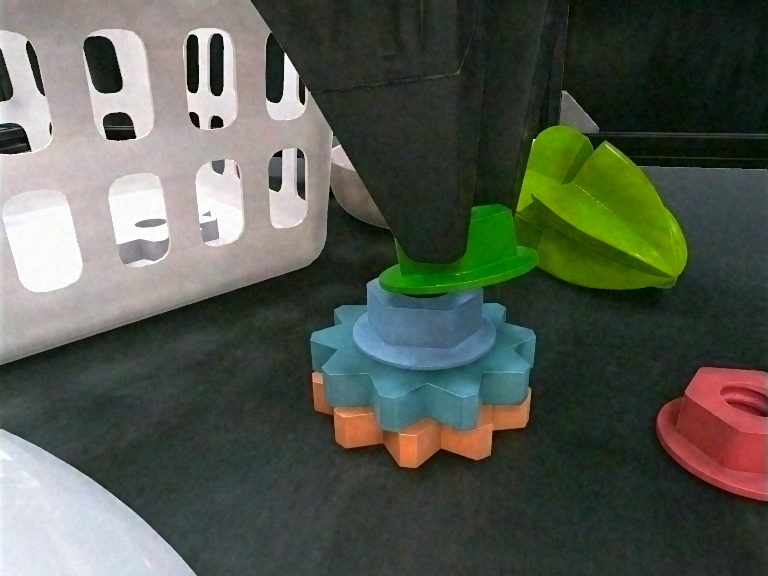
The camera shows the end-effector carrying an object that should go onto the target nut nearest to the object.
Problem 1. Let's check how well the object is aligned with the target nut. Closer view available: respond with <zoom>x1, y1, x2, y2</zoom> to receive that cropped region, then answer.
<zoom>300, 100, 650, 450</zoom>
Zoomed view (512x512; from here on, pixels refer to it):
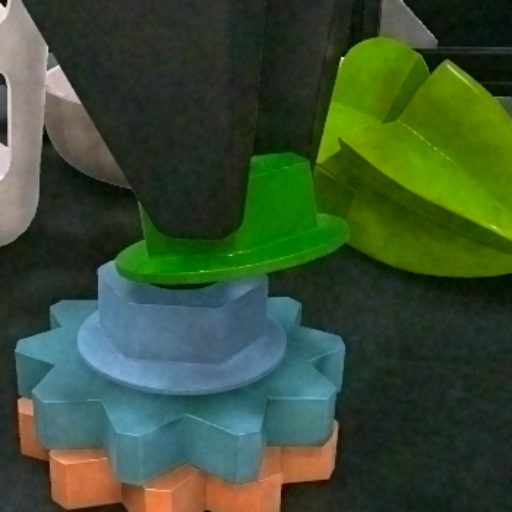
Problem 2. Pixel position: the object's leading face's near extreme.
(230, 282)
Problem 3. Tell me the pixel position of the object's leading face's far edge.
(231, 229)
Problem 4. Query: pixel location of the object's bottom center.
(230, 252)
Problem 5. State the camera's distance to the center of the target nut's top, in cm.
13.2 cm
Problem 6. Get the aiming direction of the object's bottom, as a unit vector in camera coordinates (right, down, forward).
[0.18, 0.96, 0.23]
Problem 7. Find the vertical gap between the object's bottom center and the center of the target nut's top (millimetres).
6.1 mm
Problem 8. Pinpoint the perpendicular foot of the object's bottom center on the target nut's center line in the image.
(182, 236)
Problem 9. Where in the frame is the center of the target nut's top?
(182, 272)
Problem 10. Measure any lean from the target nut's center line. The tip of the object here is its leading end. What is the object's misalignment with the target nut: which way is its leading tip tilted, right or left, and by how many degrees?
Right, 10 degrees
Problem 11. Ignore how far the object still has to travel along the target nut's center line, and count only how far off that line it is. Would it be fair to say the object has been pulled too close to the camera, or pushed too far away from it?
pulled
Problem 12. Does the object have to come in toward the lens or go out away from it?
out
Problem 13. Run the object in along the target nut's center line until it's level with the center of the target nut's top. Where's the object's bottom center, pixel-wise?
(229, 289)
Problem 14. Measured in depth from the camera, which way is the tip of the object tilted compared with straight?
Toward the camera
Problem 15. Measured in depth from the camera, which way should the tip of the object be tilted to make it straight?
Away from the camera
